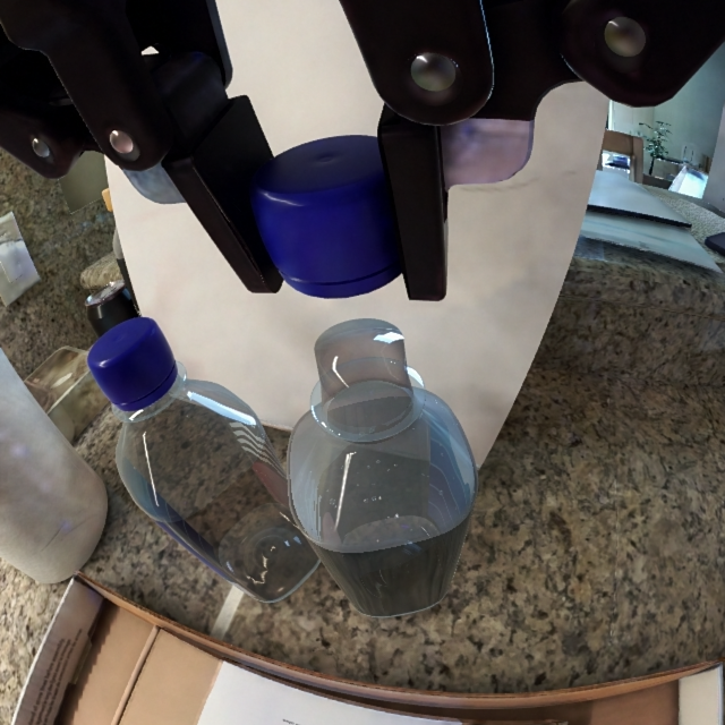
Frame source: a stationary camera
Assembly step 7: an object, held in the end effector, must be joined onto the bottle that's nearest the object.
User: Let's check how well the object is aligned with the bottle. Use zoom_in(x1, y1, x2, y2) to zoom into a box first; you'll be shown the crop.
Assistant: zoom_in(160, 110, 540, 490)
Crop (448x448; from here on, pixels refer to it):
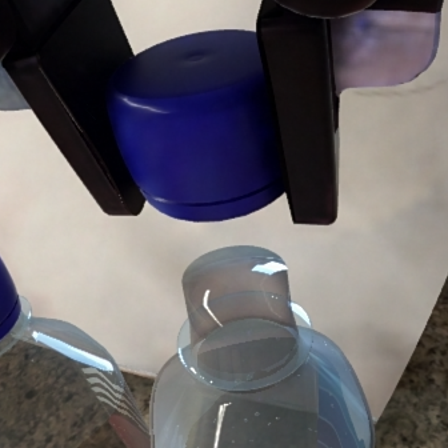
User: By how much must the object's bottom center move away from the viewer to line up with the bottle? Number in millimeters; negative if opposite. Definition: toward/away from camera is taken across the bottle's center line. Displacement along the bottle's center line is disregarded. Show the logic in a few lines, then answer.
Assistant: Bottom at (219, 169), bottle at (234, 273)
Gap along the axis ≈ 25.0 mm
Pushed straight on, it lands at (237, 280)
Its miss has a component of 7.6 px toward the viewer
Scale that way ≈ 2.77 px/mm
Offset = 7.6 / 2.77 = 2.7 mm
Answer: +2.7
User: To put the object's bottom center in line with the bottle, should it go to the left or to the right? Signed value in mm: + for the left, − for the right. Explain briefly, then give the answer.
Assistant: Bottom at (219, 169), bottle at (234, 273)
Gap along the axis ≈ 25.0 mm
Pushed straight on, it lands at (237, 280)
Its miss has a component of 2.2 px to the right
Scale that way ≈ 4.72 px/mm
Offset = 2.2 / 4.72 = 0.5 mm
Answer: +0.5
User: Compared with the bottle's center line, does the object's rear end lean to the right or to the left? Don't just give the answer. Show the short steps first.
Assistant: Bottom at (219, 169)
20 mm back along its center line: (197, 68)
If it were straight, that would be at (202, 59)
The difference has a component of 5.6 px to the left
At about 6.45 px/mm, that's 5.6 / 6.45 = 0.9 mm
Its rear end leans asin(0.9 / 20) = 3° that way, so its bottom points to the right
Answer: Left
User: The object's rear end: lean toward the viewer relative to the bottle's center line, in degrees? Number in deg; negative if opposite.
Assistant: +15
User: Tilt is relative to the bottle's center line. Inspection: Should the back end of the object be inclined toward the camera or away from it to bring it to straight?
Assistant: The back end should be inclined 15° away from the camera.
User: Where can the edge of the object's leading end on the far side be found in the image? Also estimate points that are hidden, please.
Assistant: (212, 128)
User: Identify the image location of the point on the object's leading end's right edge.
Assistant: (298, 155)
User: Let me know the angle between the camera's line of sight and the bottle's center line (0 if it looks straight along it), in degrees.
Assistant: 55 degrees
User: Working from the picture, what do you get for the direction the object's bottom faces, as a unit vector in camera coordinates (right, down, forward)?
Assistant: [0.14, 0.57, 0.81]
